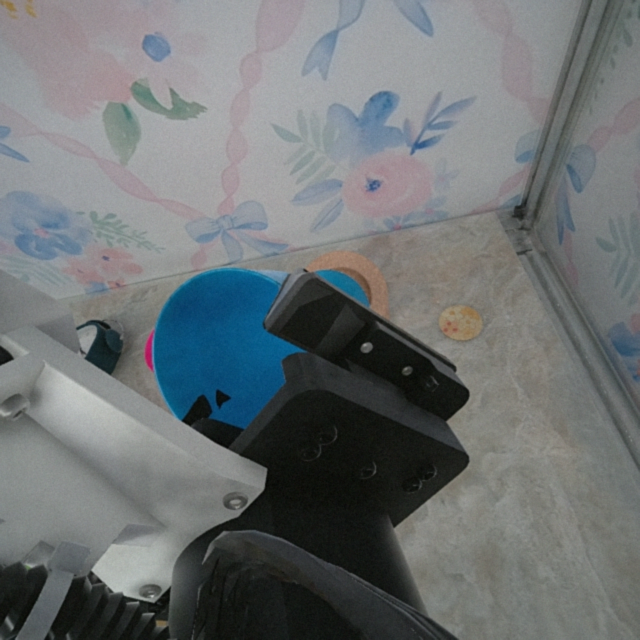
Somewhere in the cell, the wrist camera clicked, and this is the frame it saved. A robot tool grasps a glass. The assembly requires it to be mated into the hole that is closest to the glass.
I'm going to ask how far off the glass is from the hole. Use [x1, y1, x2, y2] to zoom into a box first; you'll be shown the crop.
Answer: [180, 180, 430, 430]
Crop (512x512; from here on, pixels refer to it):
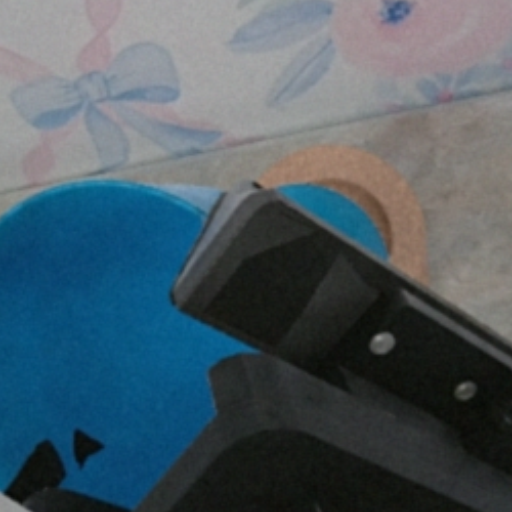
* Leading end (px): (301, 273)
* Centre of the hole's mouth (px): (329, 240)
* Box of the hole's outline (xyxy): [268, 178, 392, 302]
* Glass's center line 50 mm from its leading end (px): (266, 291)
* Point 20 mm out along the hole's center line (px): (326, 241)
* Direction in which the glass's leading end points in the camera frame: [0.27, -0.14, 0.95]
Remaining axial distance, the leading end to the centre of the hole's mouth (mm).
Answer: Can't tell exactly from nearly end-on: roughly 137 to 185 mm. A side view would help.
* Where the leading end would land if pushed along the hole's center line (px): (338, 255)
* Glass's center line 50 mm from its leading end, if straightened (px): (280, 283)
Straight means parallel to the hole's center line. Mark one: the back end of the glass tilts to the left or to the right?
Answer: left
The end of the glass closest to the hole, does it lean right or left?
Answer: It leans right.
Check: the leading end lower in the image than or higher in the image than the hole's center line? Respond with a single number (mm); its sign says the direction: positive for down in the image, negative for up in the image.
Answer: 9.6
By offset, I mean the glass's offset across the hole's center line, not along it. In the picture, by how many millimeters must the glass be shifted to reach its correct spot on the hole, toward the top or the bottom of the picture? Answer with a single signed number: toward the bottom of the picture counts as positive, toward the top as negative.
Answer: -9.6 mm
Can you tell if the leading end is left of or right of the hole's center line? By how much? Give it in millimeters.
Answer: Right, 6.0 mm
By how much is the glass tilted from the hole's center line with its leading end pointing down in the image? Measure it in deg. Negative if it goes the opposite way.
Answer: -3
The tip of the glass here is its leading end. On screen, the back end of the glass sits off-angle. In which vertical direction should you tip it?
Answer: Up
